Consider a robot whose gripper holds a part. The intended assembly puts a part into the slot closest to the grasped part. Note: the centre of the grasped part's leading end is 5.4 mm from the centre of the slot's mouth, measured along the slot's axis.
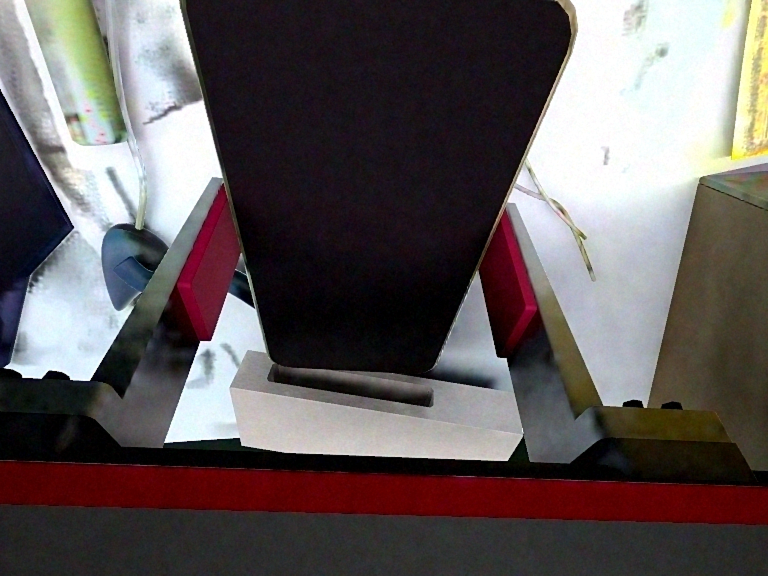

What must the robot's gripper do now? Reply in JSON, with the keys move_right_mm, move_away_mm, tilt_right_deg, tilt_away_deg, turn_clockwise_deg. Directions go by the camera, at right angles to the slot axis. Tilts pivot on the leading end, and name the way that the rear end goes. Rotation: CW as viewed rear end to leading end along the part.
{"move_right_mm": 0.4, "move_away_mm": -9.0, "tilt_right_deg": 0, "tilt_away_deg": 11, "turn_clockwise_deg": 7}
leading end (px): (352, 362)
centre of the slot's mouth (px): (351, 384)
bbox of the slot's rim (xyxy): [265, 361, 433, 408]
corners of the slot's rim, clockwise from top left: (273, 361), (433, 386), (433, 408), (265, 381)
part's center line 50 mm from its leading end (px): (358, 303)
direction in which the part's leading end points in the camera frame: [-0.10, 0.61, 0.79]
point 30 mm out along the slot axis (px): (355, 342)
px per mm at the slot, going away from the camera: 1.7
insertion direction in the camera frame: [-0.11, 0.75, 0.65]
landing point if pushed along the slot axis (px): (352, 369)
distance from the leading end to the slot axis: 9.0 mm
